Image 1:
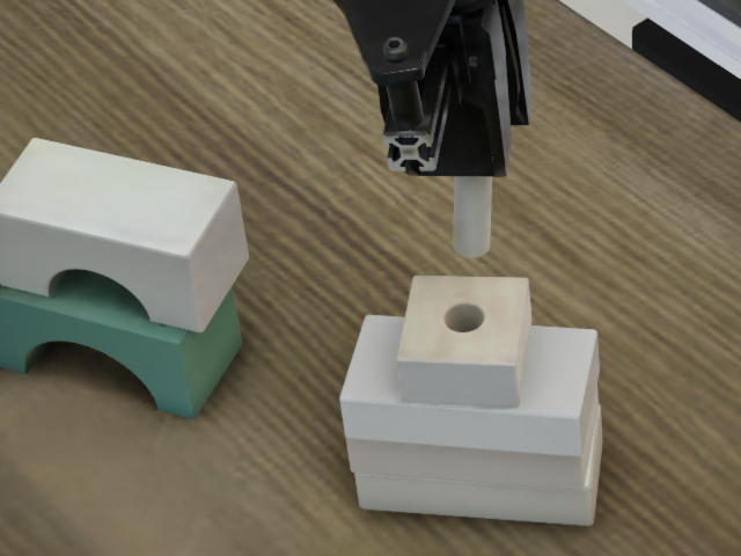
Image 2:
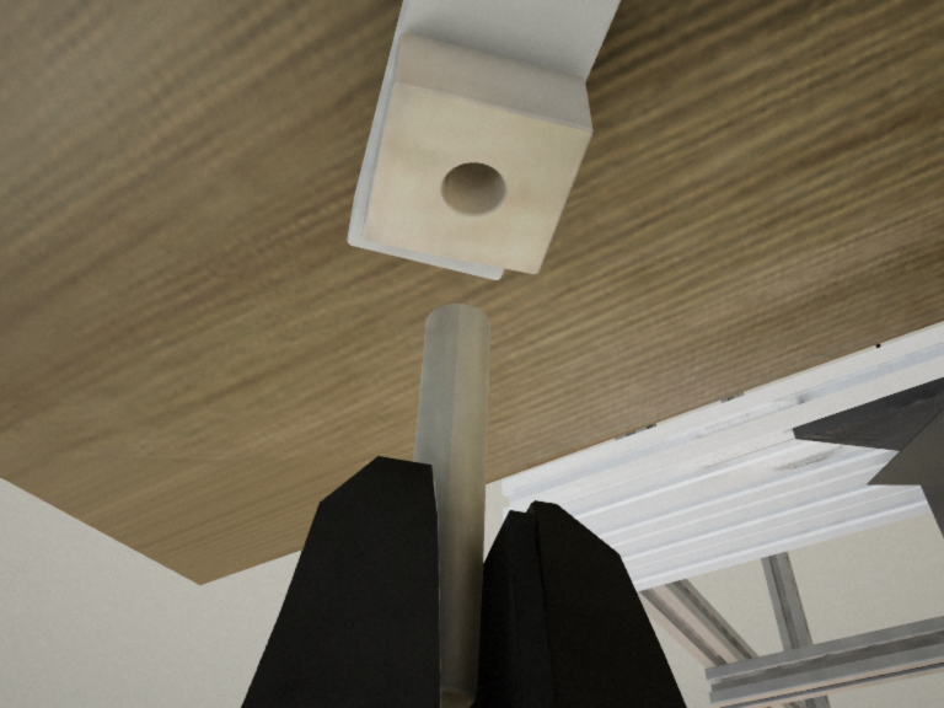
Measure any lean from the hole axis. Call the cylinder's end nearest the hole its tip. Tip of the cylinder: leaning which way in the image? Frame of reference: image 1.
Left
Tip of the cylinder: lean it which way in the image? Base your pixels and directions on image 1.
Right
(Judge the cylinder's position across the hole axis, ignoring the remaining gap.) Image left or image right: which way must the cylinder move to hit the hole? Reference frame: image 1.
Image left
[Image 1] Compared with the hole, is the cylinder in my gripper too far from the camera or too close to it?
It's too close to the camera.
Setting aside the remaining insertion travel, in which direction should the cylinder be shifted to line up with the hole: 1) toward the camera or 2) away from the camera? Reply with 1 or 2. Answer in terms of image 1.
2
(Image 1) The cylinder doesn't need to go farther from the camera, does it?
Yes, it does.
